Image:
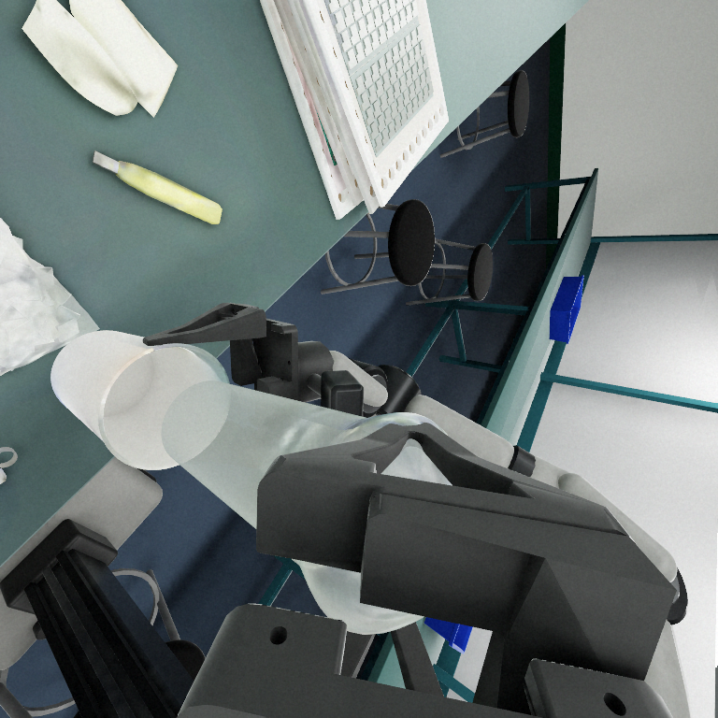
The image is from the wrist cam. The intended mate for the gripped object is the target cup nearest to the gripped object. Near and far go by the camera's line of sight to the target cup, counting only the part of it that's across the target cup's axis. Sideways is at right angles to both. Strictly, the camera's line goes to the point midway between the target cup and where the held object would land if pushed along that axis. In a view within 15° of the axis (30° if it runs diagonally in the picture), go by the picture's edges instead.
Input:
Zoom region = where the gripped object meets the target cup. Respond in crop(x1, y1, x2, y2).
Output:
crop(30, 310, 300, 580)
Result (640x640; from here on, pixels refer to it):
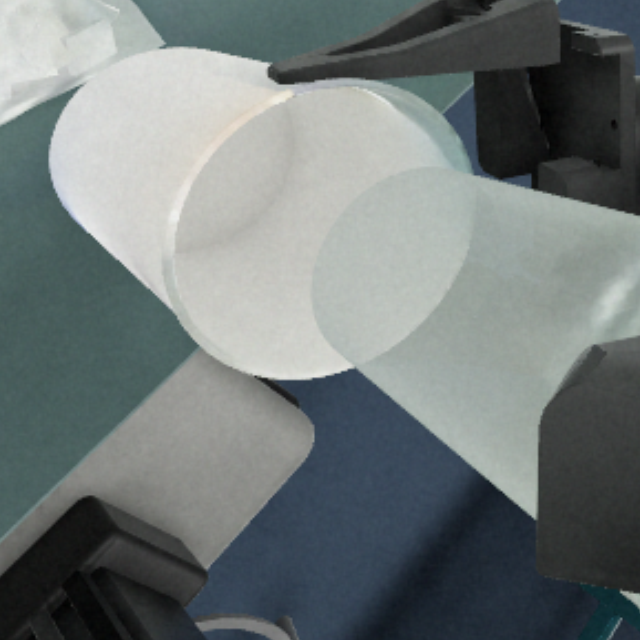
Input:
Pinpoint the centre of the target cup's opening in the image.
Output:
[342, 229]
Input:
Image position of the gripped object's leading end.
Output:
[415, 266]
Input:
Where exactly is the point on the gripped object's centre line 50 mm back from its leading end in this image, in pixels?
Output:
[542, 329]
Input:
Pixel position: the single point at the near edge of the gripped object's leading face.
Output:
[332, 224]
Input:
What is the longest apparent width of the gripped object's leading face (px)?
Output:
220 px
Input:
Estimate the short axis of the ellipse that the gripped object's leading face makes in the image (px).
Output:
167 px
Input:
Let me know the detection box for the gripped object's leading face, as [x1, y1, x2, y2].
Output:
[310, 166, 501, 366]
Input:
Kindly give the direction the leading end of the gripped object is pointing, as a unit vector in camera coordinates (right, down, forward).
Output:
[-0.81, -0.18, 0.56]
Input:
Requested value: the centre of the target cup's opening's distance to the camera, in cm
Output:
27.8 cm
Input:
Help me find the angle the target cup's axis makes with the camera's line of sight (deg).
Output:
31.1°
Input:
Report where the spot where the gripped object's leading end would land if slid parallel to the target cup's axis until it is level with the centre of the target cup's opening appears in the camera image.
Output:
[332, 224]
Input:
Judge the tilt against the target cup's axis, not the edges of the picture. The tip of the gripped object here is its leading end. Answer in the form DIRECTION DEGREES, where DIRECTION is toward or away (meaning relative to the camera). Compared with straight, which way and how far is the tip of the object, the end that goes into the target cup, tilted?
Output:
toward 1.8
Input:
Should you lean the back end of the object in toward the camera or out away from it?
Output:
toward
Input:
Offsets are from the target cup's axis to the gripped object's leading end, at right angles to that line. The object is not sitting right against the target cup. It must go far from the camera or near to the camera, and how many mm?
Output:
Far from the camera, by 3 mm.
